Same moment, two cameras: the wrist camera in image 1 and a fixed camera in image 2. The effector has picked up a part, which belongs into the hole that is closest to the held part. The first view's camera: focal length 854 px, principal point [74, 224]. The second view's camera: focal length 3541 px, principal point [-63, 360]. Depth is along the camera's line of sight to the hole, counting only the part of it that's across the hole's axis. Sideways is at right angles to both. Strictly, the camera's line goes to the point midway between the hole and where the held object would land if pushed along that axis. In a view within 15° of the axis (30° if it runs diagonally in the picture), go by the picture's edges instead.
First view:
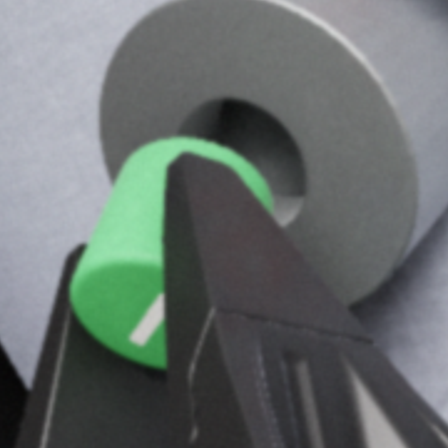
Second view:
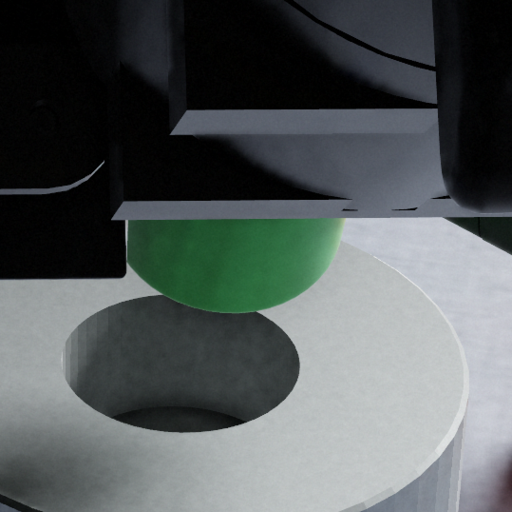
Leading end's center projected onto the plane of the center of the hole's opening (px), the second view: [218, 356]
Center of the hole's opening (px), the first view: [237, 167]
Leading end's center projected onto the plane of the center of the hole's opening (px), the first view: [250, 152]
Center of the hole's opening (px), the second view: [180, 361]
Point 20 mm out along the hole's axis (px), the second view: [184, 226]
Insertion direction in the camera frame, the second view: [0.01, 0.81, 0.58]

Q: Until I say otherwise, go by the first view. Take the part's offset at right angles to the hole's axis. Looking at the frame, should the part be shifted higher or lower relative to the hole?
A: Lower

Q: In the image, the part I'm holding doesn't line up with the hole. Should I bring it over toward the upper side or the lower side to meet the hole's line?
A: lower

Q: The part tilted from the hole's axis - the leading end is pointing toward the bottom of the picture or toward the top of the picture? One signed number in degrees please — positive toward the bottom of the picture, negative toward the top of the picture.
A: -22

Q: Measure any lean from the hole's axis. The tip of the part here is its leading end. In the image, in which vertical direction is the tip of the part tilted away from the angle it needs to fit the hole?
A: Up
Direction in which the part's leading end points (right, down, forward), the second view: [-0.04, 0.54, 0.84]
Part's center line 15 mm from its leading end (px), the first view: [174, 255]
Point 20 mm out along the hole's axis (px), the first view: [183, 211]
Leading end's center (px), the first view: [195, 196]

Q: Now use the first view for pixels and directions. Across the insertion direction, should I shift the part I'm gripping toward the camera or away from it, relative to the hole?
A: I should shift it away from the camera.

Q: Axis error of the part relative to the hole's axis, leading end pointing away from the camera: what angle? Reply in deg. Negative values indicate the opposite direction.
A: 2
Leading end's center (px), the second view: [224, 219]

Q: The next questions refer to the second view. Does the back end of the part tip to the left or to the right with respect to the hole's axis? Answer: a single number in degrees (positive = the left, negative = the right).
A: -5

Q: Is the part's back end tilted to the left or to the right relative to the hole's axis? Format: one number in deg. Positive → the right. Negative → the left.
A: 5
